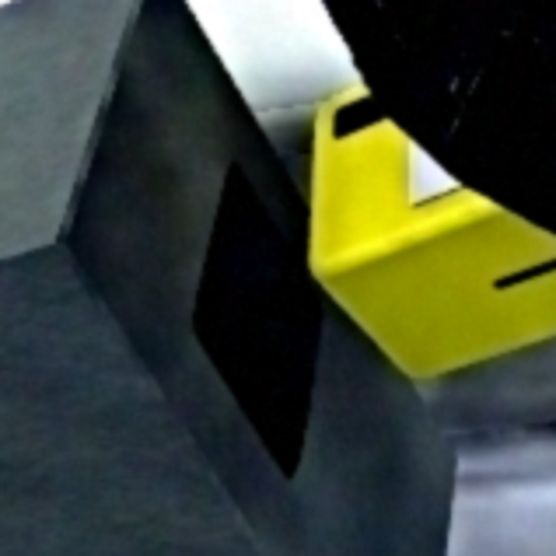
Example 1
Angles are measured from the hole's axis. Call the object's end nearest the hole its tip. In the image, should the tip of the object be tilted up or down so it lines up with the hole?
up
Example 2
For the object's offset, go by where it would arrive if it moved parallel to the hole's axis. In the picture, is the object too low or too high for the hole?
It's too high in the picture.
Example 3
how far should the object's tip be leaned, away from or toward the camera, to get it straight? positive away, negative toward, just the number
-4°
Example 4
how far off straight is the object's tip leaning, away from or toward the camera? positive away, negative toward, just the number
+4°
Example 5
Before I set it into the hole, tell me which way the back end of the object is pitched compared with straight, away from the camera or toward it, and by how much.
Toward the camera by 4°
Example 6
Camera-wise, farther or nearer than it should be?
Farther
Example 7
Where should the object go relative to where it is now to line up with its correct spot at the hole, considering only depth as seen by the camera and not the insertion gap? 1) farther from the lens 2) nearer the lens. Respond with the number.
2
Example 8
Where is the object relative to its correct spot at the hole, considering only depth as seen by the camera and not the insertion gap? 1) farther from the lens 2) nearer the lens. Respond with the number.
1
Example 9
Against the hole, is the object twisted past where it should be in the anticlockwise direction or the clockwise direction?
anticlockwise
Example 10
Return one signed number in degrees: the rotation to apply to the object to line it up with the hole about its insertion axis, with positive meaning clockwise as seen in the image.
9
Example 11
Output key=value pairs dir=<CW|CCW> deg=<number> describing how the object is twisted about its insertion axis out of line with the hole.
dir=CCW deg=9
